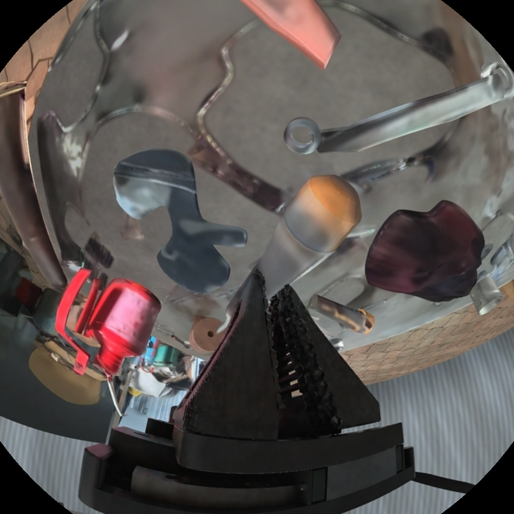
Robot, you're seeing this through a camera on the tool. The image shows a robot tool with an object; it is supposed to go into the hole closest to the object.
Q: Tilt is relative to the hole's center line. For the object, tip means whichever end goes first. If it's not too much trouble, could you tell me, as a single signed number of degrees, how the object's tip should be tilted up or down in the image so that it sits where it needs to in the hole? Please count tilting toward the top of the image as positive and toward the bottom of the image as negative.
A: +5°

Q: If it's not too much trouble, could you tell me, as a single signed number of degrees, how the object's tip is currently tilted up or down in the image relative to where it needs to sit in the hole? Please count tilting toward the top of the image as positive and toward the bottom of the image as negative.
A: -5°
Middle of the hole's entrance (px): (210, 334)
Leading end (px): (217, 332)
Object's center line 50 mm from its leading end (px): (229, 320)
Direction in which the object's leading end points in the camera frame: [-0.37, 0.52, 0.76]
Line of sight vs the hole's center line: 13°

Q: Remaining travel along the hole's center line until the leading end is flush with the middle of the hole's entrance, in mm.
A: Can't tell exactly when looking along the axis: roughly 0 to 26 mm. A side view would help.
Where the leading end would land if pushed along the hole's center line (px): (213, 335)
